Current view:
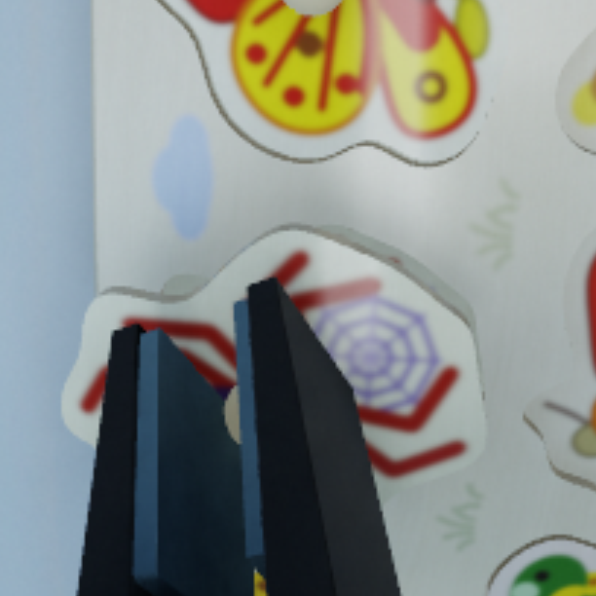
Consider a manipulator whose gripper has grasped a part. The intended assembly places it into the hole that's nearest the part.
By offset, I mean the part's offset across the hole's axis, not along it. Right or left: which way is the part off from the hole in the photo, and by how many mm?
Left, 4.4 mm

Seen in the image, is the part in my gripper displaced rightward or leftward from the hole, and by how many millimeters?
Leftward, 4.4 mm

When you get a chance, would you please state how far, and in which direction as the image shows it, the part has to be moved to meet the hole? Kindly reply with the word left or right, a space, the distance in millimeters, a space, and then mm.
right 4.4 mm

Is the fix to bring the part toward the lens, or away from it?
Away from the lens, 11.4 mm.

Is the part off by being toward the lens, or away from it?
Toward the lens, 11.4 mm.
